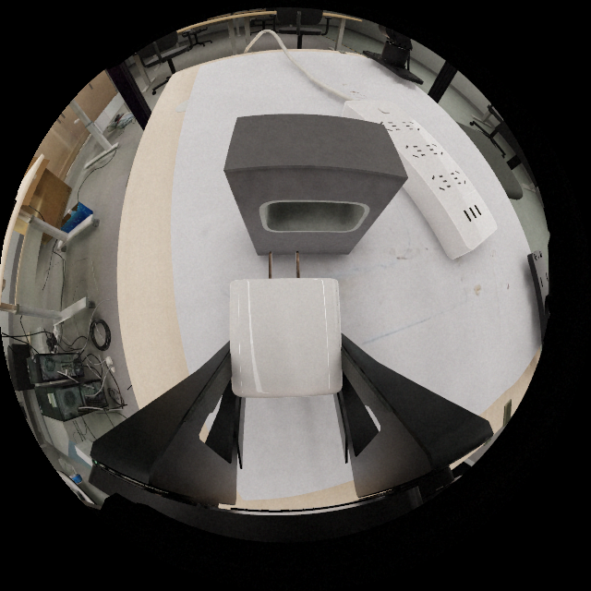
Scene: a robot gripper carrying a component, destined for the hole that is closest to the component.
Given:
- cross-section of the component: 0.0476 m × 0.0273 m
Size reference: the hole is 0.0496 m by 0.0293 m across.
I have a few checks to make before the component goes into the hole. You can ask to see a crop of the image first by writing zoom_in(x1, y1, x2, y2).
zoom_in(100, 160, 390, 450)
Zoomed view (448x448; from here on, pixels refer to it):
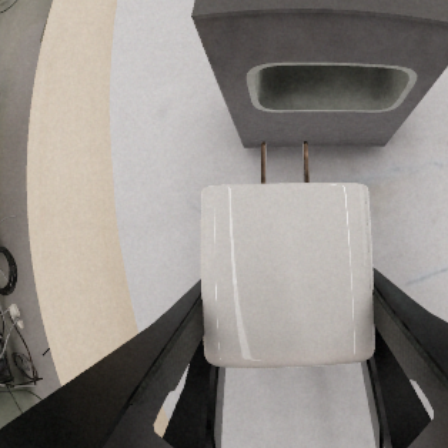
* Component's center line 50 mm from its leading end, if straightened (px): [288, 304]
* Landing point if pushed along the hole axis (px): [283, 93]
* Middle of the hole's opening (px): [331, 90]
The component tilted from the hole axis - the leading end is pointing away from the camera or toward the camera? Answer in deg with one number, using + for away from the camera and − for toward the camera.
1
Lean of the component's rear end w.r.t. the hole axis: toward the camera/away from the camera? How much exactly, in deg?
Toward, 1°
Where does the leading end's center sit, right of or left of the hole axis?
Left
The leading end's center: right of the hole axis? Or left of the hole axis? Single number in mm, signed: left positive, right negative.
16
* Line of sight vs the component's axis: 68°
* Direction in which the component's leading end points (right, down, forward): [-0.03, -0.98, 0.18]
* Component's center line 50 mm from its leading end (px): [288, 305]
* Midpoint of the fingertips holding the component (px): [287, 288]
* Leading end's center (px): [284, 142]
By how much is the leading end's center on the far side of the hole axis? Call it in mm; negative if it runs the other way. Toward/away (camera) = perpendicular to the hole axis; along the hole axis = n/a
1
